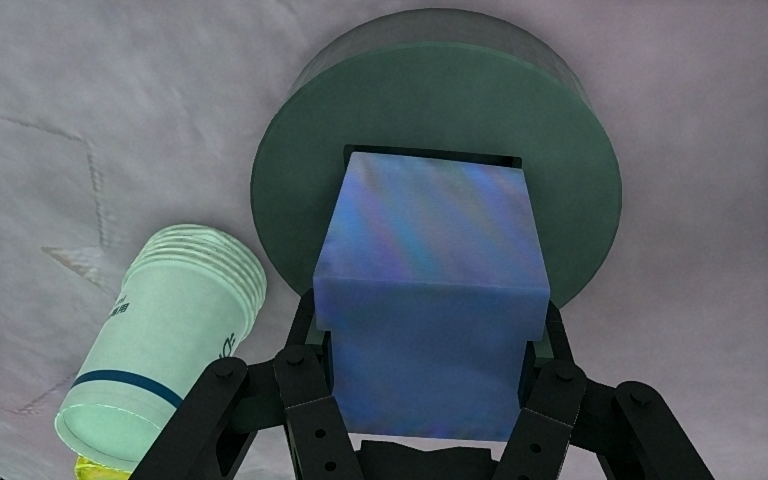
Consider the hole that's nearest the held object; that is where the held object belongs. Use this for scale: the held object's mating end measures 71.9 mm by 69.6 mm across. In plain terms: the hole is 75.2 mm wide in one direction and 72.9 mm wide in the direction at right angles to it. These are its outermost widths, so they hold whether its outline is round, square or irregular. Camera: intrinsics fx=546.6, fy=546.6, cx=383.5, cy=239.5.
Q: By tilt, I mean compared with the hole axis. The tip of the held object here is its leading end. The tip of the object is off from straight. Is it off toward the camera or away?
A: away
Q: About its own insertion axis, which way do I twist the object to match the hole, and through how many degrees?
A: Counterclockwise, through 2 degrees.
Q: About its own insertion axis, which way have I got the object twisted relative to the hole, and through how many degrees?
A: Clockwise, through 2 degrees.
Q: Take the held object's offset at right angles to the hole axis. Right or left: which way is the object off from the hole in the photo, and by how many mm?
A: Right, 1 mm
